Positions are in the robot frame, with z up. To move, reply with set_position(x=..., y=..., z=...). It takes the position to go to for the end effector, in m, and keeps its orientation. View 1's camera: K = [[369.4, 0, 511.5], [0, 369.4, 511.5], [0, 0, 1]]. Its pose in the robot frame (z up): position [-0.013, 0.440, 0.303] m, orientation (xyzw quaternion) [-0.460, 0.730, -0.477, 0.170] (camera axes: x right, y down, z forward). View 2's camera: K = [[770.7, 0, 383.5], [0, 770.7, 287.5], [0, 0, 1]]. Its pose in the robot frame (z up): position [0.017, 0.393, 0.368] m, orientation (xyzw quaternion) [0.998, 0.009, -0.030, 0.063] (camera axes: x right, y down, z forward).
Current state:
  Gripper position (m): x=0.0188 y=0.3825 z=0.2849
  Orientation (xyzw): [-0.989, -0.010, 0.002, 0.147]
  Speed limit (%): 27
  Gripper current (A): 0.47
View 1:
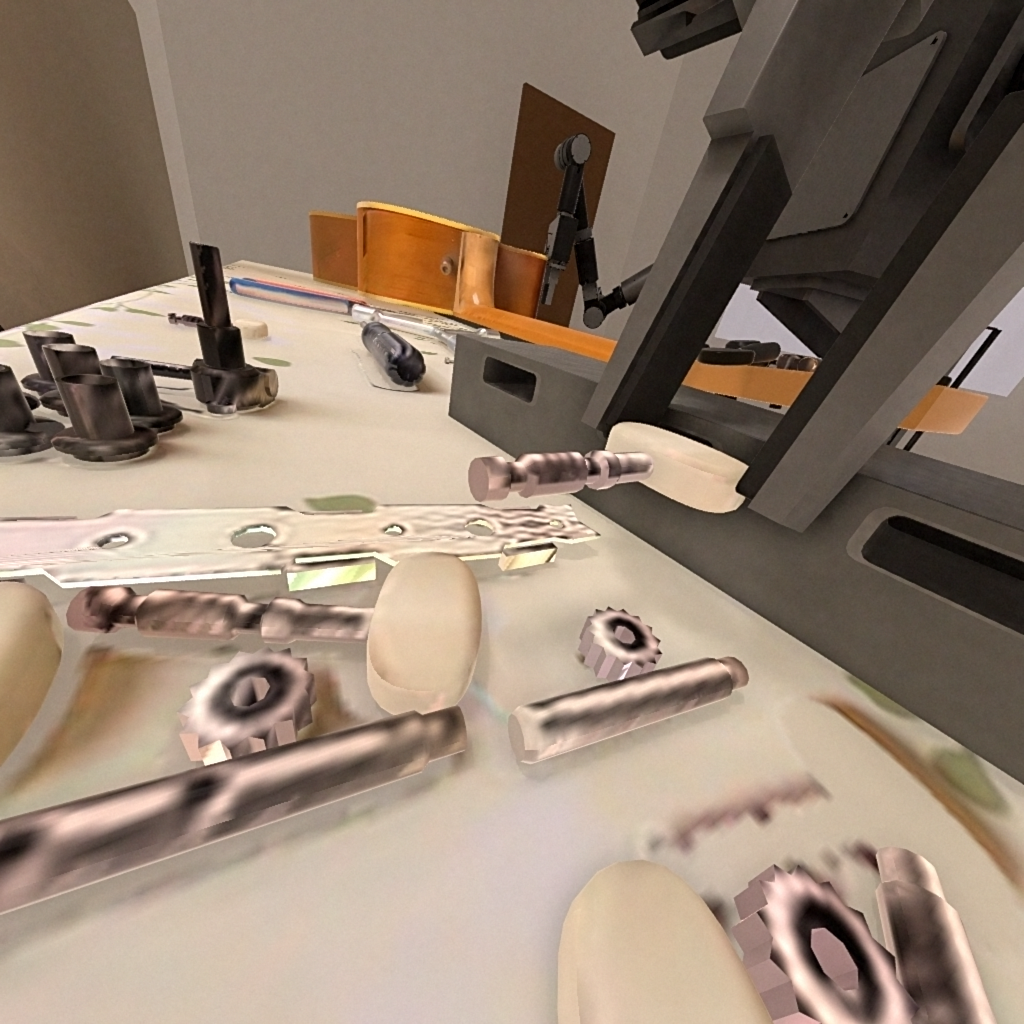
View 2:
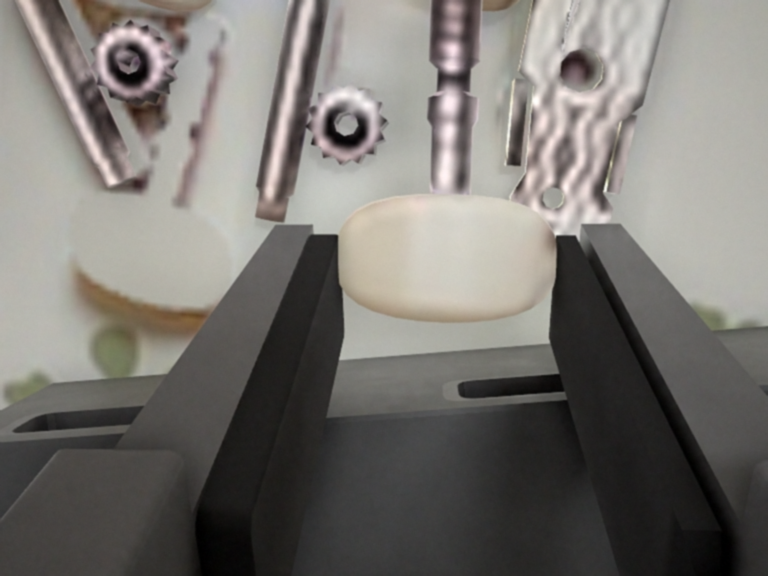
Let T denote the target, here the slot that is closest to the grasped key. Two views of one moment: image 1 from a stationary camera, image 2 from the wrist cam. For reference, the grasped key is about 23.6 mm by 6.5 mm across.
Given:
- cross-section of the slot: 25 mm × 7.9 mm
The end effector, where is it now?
x=0.0188 y=0.3825 z=0.2849
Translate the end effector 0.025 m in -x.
set_position(x=-0.0062, y=0.3825, z=0.2849)
